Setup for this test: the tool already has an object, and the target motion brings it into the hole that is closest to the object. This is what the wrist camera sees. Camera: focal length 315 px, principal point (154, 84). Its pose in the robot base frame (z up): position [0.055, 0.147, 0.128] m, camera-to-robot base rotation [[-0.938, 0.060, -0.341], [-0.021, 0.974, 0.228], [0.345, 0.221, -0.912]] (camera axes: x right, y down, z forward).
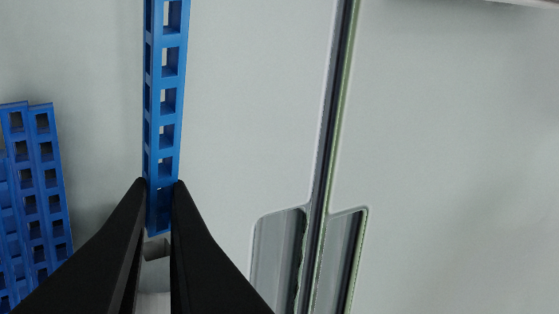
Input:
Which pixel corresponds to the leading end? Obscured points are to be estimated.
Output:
(157, 225)

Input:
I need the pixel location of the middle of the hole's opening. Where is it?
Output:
(156, 249)

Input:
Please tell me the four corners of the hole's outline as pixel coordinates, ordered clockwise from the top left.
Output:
(138, 243), (165, 237), (175, 254), (145, 261)

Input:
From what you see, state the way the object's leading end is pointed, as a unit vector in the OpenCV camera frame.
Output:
[-0.02, 0.90, 0.44]

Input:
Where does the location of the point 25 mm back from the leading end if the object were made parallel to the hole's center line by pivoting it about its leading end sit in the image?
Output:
(159, 161)

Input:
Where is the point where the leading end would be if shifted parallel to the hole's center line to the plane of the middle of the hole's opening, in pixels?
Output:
(157, 255)

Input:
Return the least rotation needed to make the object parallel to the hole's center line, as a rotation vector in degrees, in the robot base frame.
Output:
[12, 0, -4]

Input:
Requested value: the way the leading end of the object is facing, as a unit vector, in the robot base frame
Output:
[-0.07, 0.98, -0.21]

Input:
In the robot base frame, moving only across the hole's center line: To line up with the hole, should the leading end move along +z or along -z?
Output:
-z

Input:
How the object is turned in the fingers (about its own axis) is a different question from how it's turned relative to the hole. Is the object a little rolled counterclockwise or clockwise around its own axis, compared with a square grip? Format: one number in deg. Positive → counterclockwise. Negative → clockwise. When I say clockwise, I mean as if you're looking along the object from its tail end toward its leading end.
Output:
25

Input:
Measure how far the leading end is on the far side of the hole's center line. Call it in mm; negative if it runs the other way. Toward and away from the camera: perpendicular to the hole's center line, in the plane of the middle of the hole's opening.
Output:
-3.0

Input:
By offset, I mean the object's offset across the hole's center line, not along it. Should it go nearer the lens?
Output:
No

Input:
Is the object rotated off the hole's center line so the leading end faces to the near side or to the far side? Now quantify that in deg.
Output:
Far side, 13°

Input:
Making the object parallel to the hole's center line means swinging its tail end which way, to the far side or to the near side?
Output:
Far side

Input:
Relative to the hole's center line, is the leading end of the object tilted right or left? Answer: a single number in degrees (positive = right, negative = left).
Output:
0

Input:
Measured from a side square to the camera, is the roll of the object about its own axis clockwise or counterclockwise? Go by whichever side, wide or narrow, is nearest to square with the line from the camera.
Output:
Counterclockwise
